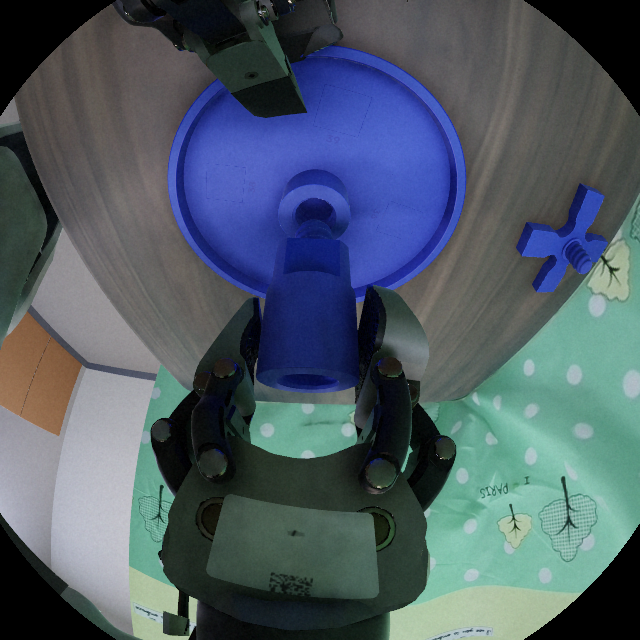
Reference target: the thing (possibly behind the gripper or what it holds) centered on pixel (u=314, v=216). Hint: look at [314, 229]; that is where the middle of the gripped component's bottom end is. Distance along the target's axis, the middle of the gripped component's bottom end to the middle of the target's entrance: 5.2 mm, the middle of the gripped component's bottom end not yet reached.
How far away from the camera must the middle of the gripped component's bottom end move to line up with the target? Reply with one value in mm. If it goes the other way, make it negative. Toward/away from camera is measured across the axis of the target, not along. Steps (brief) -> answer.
Leading end at [314, 229], target at [314, 216]
Gap along the axis ≈ 5.2 mm
Pushed straight in, it lands at [314, 224]
Its miss has a component of 8.3 px away from the camera
Scale that way ≈ 1.39 px/mm
Offset = 8.3 / 1.39 = 6.0 mm
Answer: -6.0
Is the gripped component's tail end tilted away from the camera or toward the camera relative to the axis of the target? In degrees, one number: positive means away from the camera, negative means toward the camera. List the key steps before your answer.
Leading end at [314, 229]
50 mm back along its center line: [310, 300]
If it were straight, that would be at [310, 289]
The difference has a component of 11.4 px away from the camera
At about 1.43 px/mm, that's 11.4 / 1.43 = 8.0 mm
Its tail end leans asin(8.0 / 50) = 9° that way, so its leading end points toward the camera
Answer: 9
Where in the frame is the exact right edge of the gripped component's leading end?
[329, 230]
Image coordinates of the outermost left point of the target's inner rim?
[292, 215]
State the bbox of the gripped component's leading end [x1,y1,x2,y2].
[299, 218, 329, 239]
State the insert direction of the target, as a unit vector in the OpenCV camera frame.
[0.02, -0.80, 0.60]
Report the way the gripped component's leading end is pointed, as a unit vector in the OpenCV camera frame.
[0.02, -0.88, 0.47]
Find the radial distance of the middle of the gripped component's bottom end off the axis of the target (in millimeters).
6.0
